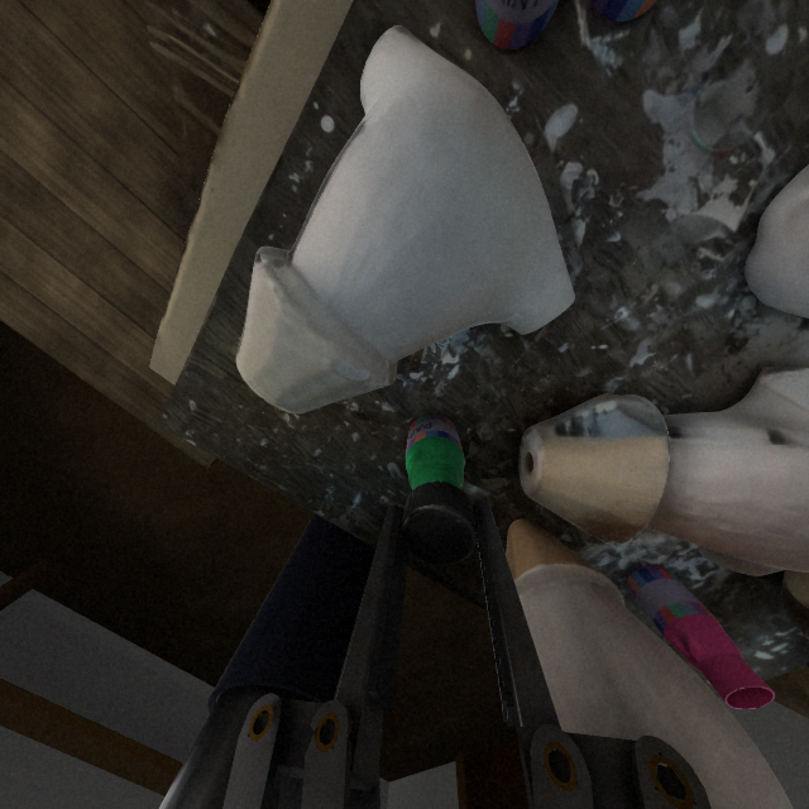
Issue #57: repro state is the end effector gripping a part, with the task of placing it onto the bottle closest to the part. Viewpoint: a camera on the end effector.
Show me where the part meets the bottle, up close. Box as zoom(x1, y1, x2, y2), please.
zoom(370, 420, 500, 550)
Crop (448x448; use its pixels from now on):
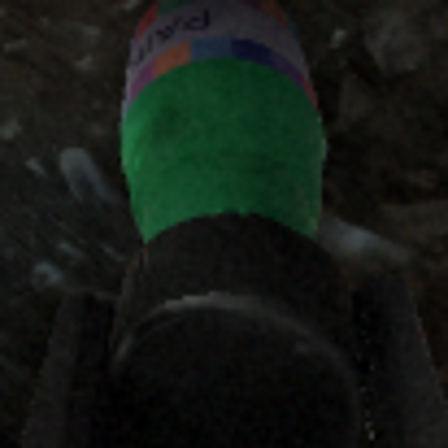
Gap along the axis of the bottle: 2.6 mm
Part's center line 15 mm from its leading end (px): (233, 392)
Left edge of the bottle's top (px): (139, 290)
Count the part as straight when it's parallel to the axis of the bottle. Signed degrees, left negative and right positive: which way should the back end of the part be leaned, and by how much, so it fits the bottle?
+5°
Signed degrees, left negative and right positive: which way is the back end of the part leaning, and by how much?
-5°
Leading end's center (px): (237, 311)
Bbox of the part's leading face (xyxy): [121, 211, 358, 403]
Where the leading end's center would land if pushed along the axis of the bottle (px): (236, 299)
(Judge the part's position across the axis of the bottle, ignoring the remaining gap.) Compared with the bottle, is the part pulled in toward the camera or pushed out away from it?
Pushed out
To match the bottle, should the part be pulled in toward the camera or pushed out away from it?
Pulled in
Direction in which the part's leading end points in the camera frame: [0.17, -0.32, 0.93]
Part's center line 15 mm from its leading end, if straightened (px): (243, 393)
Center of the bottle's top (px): (231, 287)
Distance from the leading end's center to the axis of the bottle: 2.3 mm
